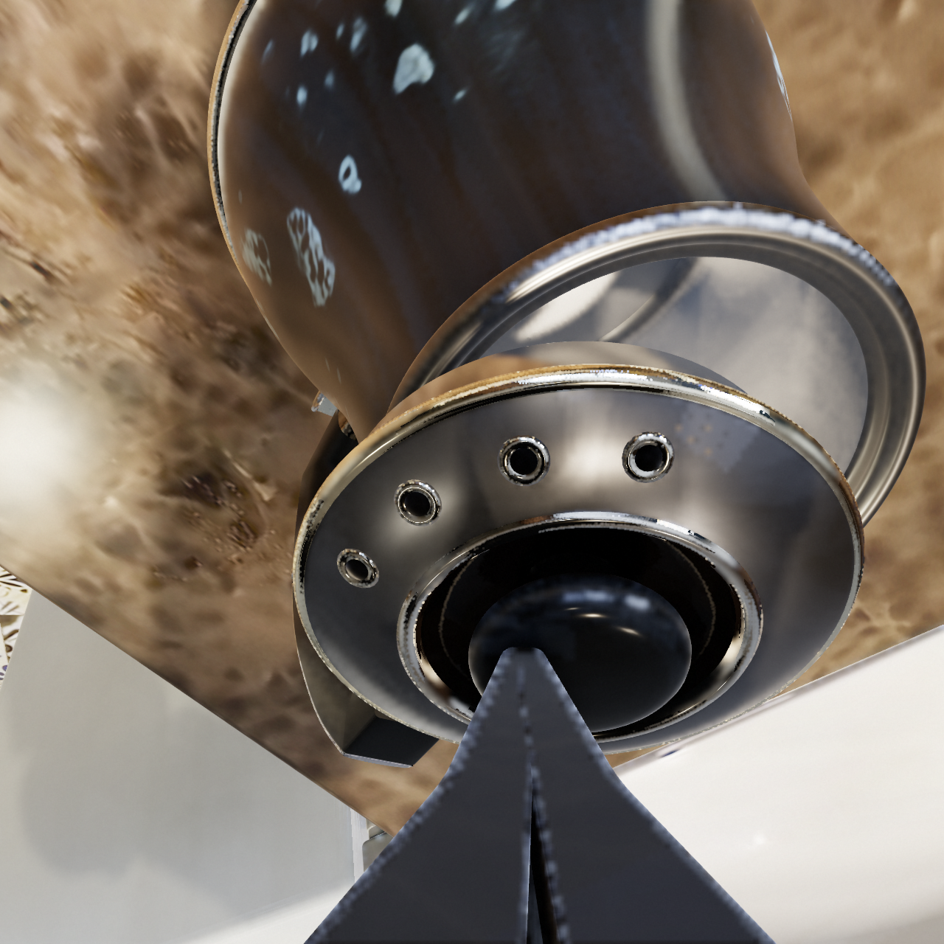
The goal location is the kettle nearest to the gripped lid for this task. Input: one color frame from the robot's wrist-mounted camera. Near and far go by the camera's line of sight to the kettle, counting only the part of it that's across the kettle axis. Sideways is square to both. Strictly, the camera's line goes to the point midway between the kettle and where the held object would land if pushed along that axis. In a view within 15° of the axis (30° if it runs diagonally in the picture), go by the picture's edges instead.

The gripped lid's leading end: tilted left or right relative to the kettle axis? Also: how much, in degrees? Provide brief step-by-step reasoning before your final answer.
Leading end at (565, 531)
20 mm back along its center line: (576, 633)
If it were straight, that would be at (601, 630)
The difference has a component of 24.4 px left
At about 7.26 px/mm, that's 24.4 / 7.26 = 3.4 mm
Its rear end leans asin(3.4 / 20) = 10° that way, so its leading end points right
=> right, 10°
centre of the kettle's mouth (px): (657, 486)
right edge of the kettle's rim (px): (909, 378)
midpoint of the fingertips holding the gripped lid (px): (522, 683)
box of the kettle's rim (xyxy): [399, 241, 907, 651]
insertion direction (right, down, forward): [-0.16, -0.63, 0.76]
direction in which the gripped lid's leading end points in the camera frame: [0.01, -0.65, 0.76]
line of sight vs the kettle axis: 46°
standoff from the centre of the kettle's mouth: 6.7 mm
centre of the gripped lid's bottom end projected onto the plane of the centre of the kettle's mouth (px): (555, 503)
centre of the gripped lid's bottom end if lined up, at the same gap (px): (671, 513)
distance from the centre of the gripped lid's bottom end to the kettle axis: 17.0 mm
